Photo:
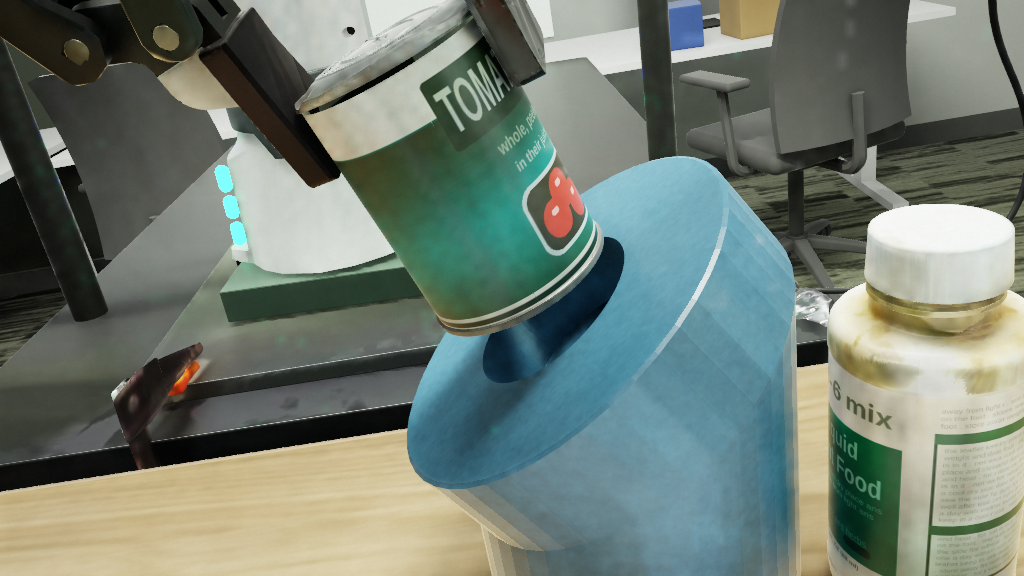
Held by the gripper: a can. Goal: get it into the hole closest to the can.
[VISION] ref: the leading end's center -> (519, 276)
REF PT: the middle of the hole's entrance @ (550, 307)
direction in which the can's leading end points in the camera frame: [0.47, 0.78, 0.42]
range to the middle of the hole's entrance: 20.4 cm
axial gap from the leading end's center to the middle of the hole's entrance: 11.2 mm
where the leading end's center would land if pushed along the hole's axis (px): (550, 305)
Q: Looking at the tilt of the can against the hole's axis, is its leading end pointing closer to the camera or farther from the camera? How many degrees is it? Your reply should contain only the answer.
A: 4 deg farther
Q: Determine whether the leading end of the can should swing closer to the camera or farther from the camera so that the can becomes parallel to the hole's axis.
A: closer
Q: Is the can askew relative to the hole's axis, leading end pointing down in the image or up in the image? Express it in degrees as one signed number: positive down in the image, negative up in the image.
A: 14
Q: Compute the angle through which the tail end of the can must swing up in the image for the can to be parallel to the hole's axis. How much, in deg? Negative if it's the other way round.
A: -14
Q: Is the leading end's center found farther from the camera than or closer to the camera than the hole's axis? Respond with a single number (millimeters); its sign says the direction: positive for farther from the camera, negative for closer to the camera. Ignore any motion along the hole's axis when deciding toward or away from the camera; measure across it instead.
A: 0.8
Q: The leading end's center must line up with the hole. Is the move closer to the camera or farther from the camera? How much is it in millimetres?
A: 0.8 mm closer
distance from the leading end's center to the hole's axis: 0.8 mm
